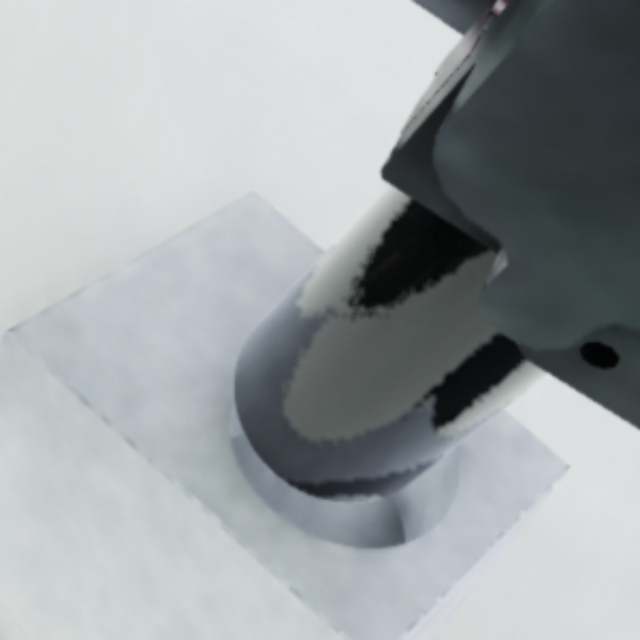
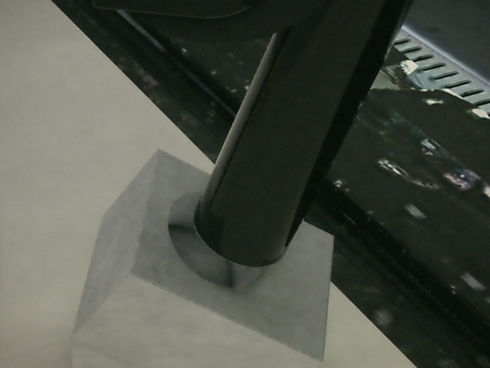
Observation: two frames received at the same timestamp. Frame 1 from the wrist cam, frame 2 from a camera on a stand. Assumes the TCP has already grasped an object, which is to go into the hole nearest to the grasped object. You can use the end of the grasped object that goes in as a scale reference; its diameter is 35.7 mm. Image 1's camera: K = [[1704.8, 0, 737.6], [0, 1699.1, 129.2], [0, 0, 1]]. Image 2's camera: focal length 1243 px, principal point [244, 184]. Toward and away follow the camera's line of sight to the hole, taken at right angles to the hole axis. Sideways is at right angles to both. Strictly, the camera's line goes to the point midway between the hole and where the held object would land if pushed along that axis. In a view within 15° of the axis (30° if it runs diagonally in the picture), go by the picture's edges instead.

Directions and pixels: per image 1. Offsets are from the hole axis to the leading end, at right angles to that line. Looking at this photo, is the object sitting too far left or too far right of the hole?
It's sitting too far left.
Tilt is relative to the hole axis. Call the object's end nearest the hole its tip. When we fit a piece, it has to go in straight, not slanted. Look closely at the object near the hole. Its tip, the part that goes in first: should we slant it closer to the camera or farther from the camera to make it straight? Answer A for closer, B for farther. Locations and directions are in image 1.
A
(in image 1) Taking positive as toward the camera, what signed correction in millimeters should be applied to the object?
+0.8 mm
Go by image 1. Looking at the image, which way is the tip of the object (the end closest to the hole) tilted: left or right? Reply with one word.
left
